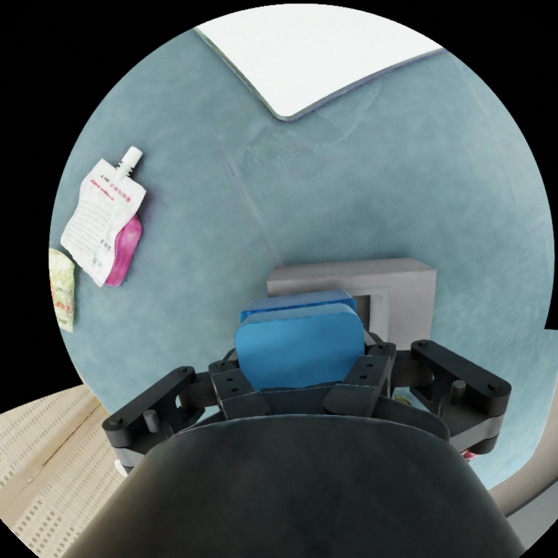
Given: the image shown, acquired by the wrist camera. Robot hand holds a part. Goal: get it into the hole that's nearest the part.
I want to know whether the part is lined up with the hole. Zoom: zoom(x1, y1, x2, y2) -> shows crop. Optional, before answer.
zoom(200, 200, 460, 460)
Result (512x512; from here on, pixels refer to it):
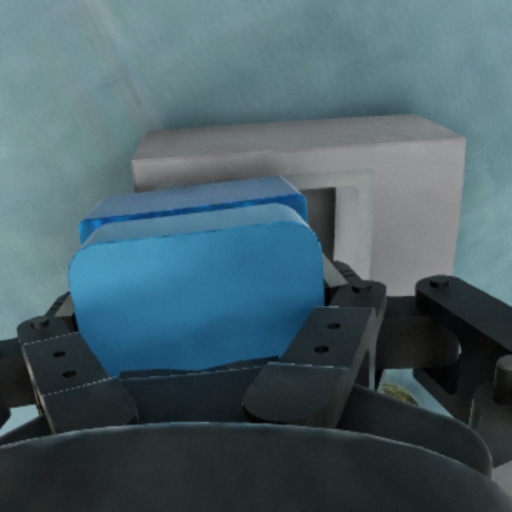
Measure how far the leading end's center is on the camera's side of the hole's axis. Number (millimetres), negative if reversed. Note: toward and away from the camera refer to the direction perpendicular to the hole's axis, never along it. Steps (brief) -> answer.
Leading end at (203, 272), hole at (269, 276)
Gap along the axis ≈ 7.8 mm
Pushed straight in, it lands at (203, 262)
Its miss has a component of 22.4 px closer to the camera
Scale that way ≈ 2.36 px/mm
Offset = 22.4 / 2.36 = 9.5 mm
So: 9.5
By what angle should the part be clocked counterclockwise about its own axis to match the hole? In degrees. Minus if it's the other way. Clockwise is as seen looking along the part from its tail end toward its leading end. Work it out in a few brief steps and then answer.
Across its leading end, its midline runs from (116, 280) to (290, 260)
Matched to the hole, that would run from (115, 276) to (290, 265)
So it's rolled about 3° counterclockwise
So: -3
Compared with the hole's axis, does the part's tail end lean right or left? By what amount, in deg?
Right, 2°
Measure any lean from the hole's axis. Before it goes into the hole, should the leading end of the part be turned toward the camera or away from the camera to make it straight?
toward
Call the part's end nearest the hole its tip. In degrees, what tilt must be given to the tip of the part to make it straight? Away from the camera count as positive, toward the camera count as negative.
-8°
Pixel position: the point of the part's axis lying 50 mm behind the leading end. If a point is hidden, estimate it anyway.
(203, 334)
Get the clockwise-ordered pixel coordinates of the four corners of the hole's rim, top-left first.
(172, 198), (359, 185), (349, 341), (185, 353)
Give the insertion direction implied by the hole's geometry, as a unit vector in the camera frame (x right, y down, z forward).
[0.10, -0.25, 0.96]
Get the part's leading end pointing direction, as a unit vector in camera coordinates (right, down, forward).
[0.09, -0.10, 0.99]
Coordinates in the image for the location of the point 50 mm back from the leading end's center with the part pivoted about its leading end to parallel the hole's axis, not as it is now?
(200, 357)
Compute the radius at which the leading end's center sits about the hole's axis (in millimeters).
25.5 mm
